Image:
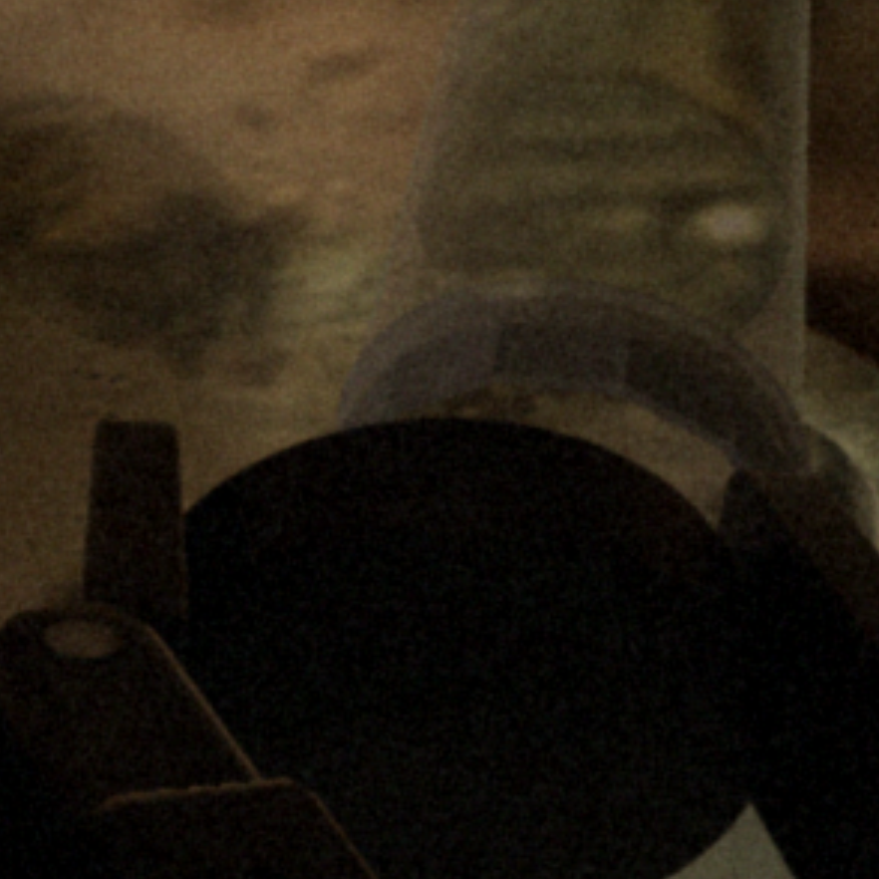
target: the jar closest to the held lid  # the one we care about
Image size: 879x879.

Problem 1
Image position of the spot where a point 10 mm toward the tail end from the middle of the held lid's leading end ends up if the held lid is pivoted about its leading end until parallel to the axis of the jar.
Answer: [412, 728]
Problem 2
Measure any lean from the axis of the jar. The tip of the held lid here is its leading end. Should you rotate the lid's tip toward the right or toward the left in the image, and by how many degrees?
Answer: Toward the right, 13°
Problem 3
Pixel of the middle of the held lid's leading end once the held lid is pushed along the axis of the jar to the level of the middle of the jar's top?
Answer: [469, 416]
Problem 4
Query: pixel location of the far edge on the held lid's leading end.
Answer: [408, 818]
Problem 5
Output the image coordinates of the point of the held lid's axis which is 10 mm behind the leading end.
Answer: [441, 730]
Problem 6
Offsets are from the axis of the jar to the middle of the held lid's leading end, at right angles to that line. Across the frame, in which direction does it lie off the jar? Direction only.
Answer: left
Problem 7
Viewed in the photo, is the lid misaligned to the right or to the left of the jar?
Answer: Left
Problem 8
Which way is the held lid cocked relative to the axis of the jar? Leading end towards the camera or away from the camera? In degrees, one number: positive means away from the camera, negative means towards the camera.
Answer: 1
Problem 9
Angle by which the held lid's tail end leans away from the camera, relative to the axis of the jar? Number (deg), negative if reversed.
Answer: -1
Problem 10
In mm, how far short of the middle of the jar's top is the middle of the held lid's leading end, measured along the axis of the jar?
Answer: 28 mm
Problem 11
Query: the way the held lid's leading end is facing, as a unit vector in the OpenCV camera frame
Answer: [0.09, -0.60, 0.79]
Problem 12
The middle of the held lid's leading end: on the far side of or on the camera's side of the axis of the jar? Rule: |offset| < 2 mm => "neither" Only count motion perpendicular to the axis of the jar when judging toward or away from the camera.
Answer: camera's side
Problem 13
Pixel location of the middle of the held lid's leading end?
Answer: [429, 635]
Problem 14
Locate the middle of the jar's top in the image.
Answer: [551, 542]
